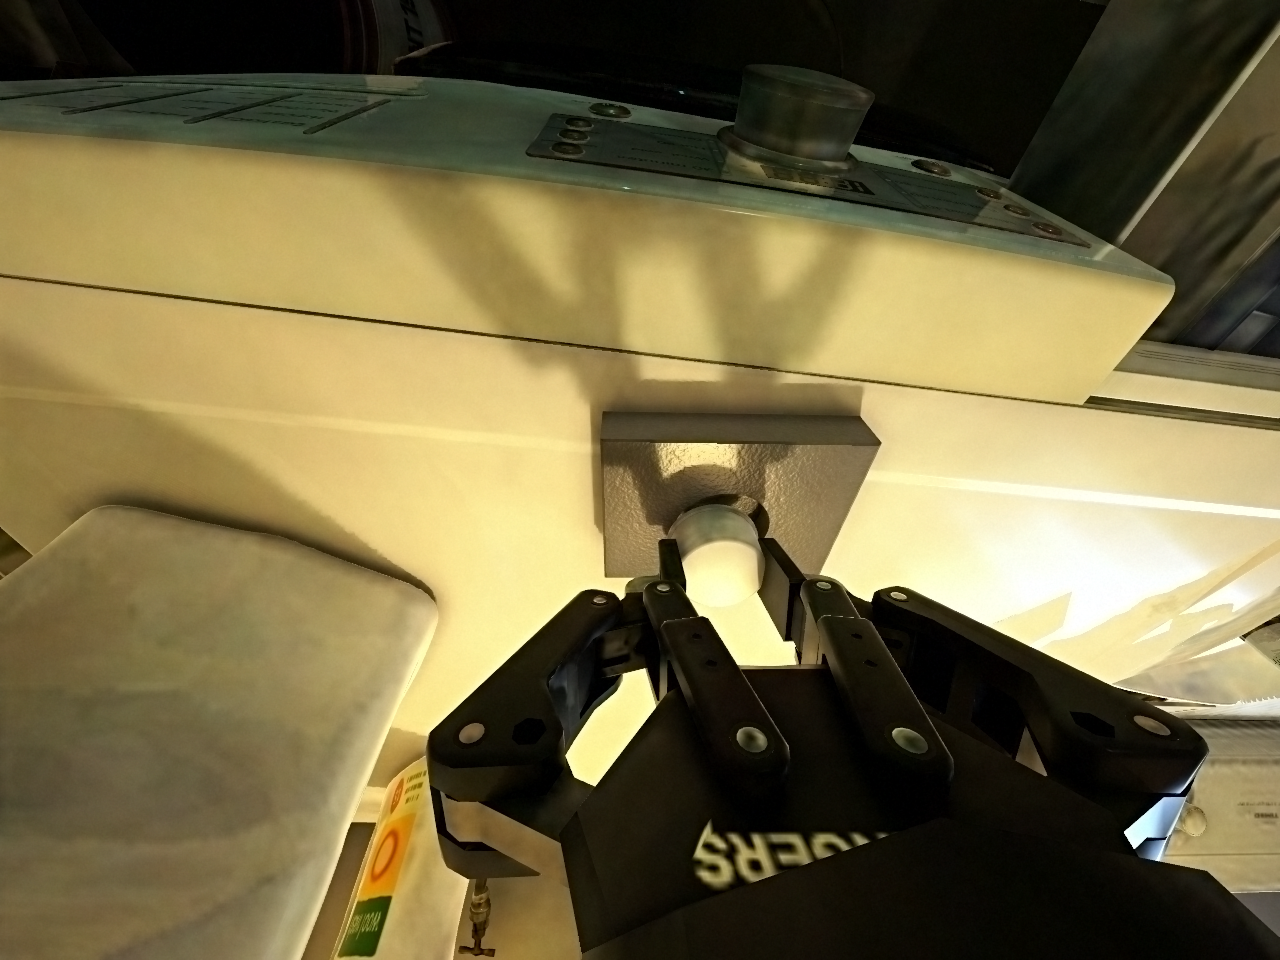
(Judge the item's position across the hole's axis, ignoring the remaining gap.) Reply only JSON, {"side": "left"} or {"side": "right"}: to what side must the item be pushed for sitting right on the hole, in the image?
{"side": "right"}

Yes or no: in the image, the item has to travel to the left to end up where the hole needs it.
No

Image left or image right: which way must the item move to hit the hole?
Image right

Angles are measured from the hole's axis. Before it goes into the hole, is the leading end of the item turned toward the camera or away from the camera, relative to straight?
away

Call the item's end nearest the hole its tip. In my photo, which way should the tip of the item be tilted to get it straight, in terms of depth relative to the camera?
Toward the camera

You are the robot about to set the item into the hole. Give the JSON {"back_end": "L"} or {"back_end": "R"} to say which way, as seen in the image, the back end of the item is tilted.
{"back_end": "R"}

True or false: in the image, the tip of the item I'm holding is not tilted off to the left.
False
